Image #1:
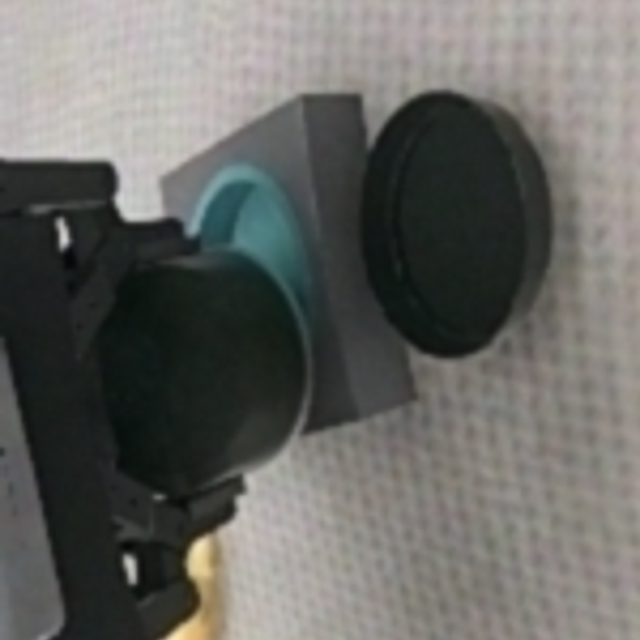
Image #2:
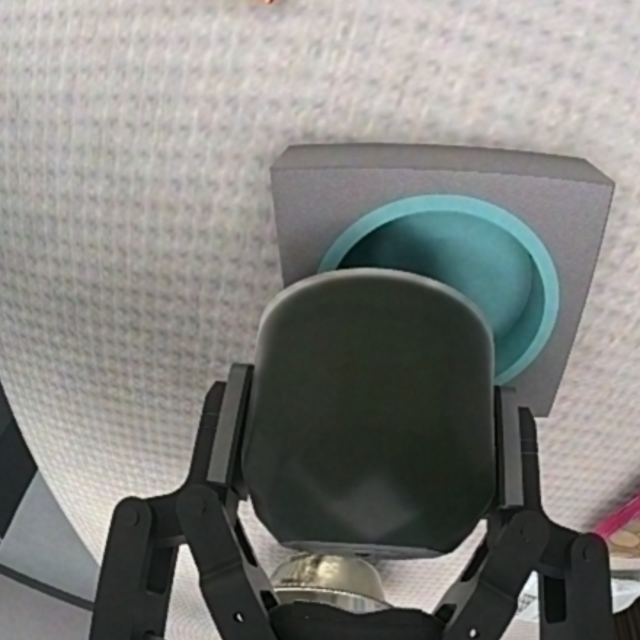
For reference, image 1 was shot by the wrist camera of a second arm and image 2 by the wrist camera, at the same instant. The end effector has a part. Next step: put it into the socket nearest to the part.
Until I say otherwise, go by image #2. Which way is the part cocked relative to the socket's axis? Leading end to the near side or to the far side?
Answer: Near side
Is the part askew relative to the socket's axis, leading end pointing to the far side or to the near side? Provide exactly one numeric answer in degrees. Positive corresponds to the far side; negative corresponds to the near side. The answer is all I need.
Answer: -20
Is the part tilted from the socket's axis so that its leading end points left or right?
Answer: Right
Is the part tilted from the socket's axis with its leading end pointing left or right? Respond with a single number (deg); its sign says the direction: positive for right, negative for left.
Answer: 2
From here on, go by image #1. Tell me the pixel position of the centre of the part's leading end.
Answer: [230, 360]
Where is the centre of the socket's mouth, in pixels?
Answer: [245, 293]
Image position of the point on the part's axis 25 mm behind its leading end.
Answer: [190, 372]
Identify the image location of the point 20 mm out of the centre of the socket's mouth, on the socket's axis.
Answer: [203, 303]
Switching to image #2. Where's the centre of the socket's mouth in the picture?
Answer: [436, 315]
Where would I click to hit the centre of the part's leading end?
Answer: [375, 345]
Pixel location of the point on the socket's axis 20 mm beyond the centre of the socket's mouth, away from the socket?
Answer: [441, 351]
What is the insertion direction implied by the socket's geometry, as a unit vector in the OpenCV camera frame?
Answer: [0.02, -0.64, 0.77]
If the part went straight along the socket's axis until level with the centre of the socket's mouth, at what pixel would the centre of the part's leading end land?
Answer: [376, 319]
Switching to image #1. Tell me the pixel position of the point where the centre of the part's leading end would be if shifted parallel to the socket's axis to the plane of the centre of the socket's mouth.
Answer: [260, 352]
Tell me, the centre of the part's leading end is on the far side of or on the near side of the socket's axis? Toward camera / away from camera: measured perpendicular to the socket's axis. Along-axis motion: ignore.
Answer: Near side
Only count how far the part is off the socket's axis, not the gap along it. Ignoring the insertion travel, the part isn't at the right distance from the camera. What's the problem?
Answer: It's too close to the camera.
